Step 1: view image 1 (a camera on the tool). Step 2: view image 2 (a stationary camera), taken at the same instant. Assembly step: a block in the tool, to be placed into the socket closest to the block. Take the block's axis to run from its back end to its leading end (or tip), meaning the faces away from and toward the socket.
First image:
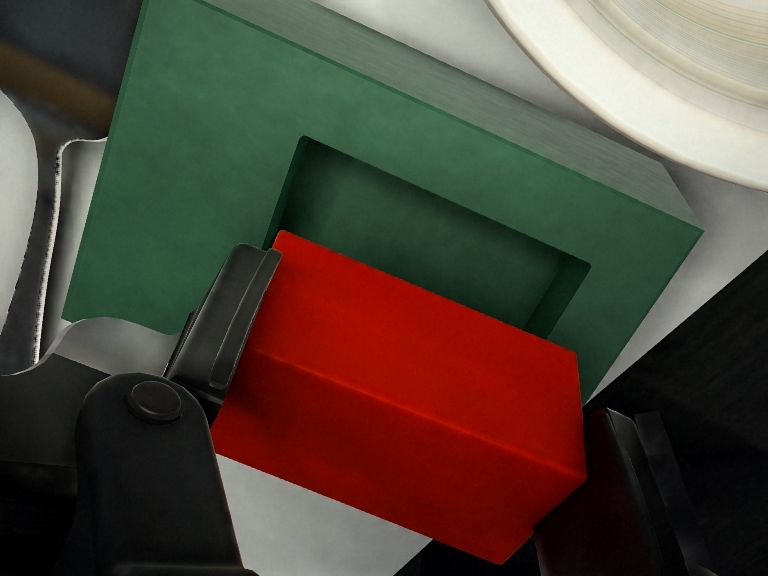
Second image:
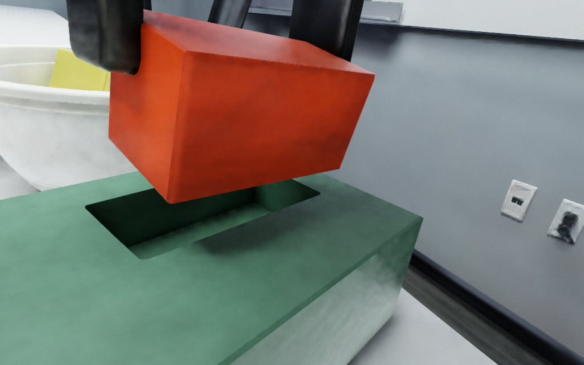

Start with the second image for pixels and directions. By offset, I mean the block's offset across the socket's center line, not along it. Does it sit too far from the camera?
No.

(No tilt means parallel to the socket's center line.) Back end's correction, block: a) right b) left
b

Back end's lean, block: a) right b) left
a

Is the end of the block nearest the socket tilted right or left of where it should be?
left

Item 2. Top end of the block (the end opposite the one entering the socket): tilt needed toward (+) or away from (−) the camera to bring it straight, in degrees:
-7°

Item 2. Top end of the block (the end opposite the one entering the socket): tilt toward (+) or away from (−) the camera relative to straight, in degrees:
7°

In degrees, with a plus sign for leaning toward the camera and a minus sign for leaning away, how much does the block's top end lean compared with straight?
+7°

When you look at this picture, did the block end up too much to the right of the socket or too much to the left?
right
